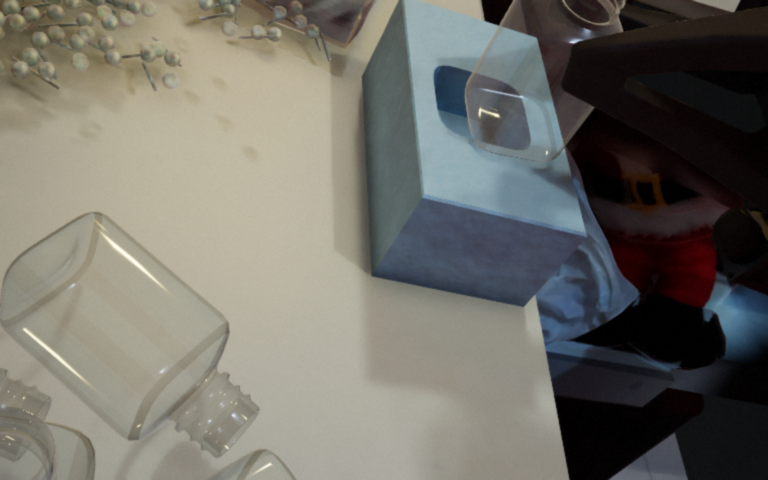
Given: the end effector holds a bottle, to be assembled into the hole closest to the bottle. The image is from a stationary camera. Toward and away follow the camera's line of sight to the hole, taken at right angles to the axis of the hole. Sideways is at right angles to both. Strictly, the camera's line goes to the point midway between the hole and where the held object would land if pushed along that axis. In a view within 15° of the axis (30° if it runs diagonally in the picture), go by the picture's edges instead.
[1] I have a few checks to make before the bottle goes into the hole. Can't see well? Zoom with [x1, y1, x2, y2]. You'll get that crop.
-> [370, 0, 660, 290]
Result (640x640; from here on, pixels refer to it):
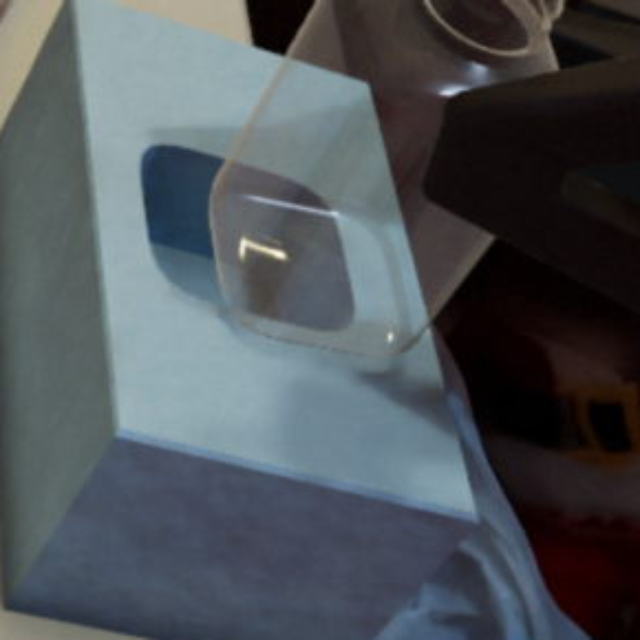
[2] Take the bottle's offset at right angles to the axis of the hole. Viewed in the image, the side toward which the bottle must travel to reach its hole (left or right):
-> Left
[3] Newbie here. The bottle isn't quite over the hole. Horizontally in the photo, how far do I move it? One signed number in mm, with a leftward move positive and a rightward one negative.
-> +9.5 mm
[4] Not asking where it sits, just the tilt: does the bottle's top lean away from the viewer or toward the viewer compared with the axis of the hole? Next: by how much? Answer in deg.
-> Toward, 5 degrees
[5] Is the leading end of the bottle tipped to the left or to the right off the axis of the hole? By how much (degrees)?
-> Right, 1 degree
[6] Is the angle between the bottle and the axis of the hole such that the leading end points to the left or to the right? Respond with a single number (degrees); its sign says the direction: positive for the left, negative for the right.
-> -1
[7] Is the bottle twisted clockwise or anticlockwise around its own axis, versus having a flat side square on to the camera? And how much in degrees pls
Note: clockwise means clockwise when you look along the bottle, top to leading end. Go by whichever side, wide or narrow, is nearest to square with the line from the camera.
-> Anticlockwise, 32 degrees
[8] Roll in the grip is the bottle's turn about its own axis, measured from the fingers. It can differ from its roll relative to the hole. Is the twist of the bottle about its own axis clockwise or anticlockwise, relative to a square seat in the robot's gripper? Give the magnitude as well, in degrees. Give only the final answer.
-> Anticlockwise, 3 degrees
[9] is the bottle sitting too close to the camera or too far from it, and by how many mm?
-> too close to the camera, 2.5 mm
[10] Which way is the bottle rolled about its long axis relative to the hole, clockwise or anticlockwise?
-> Anticlockwise
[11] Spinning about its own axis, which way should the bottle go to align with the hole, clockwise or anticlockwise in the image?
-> It should go clockwise.
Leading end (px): [304, 276]
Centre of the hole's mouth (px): [247, 236]
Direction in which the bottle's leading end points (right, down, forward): [-0.32, 0.56, 0.77]
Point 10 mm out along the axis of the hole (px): [281, 183]
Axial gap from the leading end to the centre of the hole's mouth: 1.3 mm
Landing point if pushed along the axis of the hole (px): [299, 283]
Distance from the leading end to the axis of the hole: 9.8 mm
